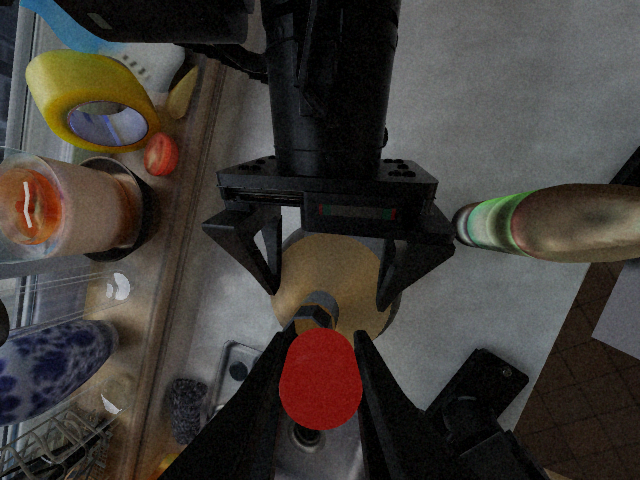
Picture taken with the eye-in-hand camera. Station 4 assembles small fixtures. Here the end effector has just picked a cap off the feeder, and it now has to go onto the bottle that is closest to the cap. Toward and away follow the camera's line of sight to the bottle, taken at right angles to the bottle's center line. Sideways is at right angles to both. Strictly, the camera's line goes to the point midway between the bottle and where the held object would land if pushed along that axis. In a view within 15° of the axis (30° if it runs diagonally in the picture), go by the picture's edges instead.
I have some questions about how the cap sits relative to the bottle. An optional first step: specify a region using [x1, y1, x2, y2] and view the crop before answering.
[250, 270, 390, 410]
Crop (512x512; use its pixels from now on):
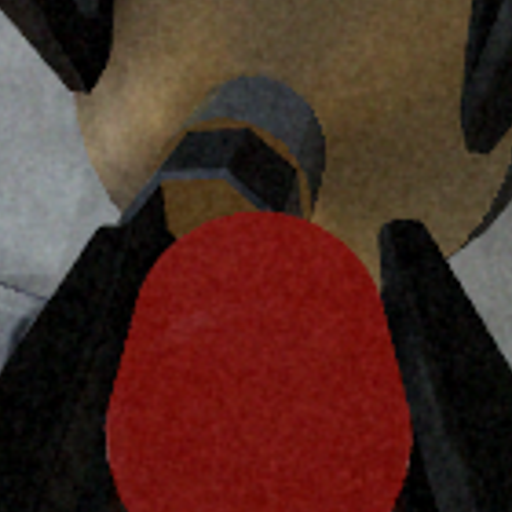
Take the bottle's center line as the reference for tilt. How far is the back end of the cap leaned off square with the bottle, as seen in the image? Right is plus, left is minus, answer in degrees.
10°
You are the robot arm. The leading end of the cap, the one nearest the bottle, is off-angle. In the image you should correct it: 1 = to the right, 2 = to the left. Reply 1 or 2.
1
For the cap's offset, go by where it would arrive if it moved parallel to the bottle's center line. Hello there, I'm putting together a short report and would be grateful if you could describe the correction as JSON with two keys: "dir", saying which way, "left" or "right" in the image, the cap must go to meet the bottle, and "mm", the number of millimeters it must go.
{"dir": "left", "mm": 10.7}
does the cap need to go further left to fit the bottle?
yes
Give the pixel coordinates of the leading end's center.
[259, 325]
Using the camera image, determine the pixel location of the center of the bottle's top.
[202, 253]
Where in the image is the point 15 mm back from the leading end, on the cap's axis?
[258, 413]
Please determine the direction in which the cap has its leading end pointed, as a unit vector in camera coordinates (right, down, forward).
[0.01, -0.06, 1.00]
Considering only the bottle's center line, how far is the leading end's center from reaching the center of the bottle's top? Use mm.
11.8 mm
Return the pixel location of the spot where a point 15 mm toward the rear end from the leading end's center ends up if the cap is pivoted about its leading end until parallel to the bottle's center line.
[233, 411]
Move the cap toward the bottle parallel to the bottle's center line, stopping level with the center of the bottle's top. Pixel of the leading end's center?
[274, 274]
